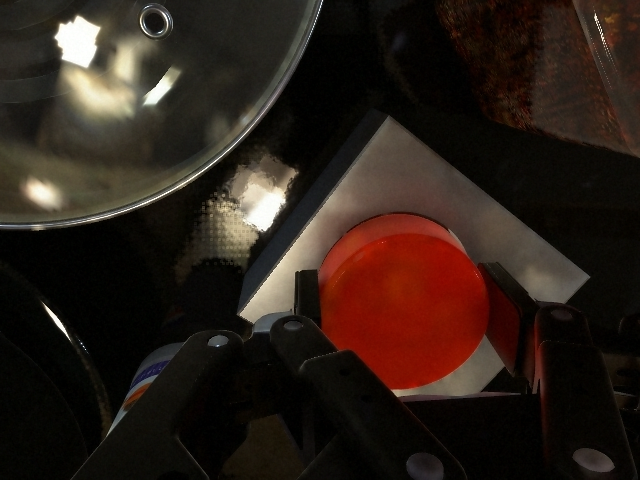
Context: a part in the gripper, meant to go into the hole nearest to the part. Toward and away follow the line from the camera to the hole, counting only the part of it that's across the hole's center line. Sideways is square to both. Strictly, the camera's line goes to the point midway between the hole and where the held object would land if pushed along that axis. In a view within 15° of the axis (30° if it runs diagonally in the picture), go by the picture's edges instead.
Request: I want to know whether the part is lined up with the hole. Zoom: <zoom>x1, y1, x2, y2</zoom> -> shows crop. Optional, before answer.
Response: <zoom>290, 110, 570, 390</zoom>
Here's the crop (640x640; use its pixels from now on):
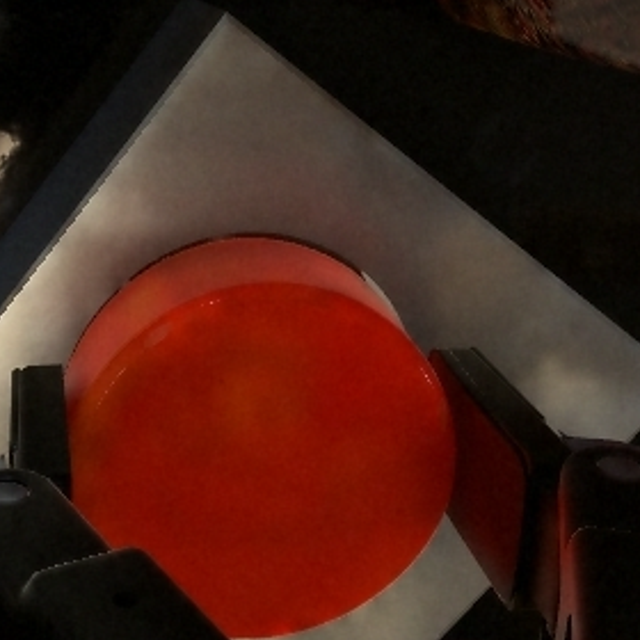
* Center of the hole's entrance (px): x=236, y=406
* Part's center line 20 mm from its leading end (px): x=257, y=468
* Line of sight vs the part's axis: 26°
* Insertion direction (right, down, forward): [-0.06, -0.32, 0.95]
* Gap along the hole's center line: 1.8 mm
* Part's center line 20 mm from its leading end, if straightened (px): x=262, y=468
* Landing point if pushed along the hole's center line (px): x=232, y=404
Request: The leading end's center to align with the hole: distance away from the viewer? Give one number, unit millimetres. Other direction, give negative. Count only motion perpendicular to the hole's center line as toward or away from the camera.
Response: 0.6
